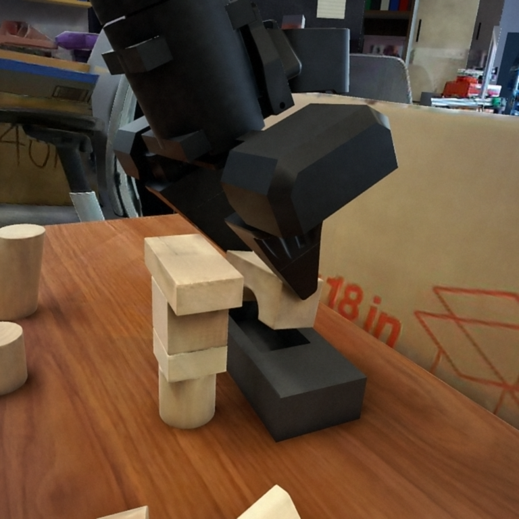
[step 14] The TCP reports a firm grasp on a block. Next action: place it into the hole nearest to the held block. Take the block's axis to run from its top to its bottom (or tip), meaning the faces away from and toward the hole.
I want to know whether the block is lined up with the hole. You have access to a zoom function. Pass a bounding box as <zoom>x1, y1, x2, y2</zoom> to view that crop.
<zoom>180, 240, 350, 410</zoom>
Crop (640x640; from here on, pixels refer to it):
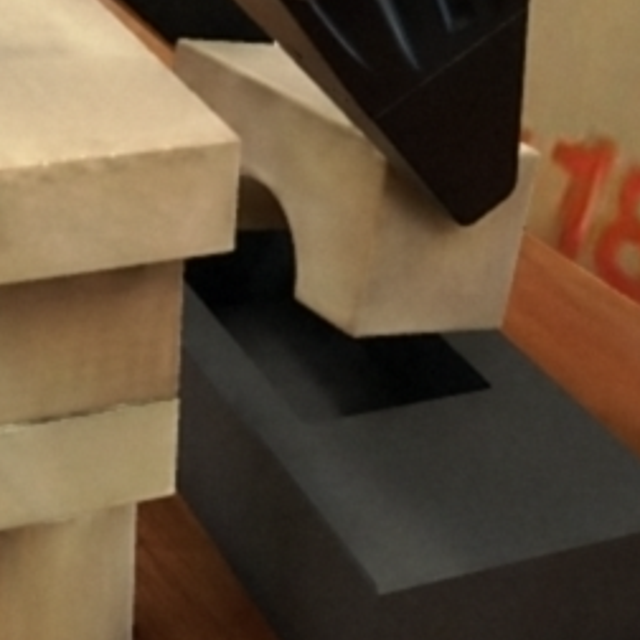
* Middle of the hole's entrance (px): (310, 308)
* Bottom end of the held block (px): (315, 262)
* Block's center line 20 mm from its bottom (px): (339, 144)
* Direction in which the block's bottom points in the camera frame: [-0.19, 0.96, 0.20]
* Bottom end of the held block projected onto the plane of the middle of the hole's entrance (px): (311, 307)

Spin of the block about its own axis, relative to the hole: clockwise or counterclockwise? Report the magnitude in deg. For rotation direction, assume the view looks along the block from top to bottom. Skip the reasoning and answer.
Counterclockwise, 8°

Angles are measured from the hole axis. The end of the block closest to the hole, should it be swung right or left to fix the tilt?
It should be swung right.

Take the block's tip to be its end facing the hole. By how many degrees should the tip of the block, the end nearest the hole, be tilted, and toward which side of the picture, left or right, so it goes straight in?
7° to the right

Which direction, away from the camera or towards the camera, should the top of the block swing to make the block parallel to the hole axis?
Towards

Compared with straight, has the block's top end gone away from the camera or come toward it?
Away
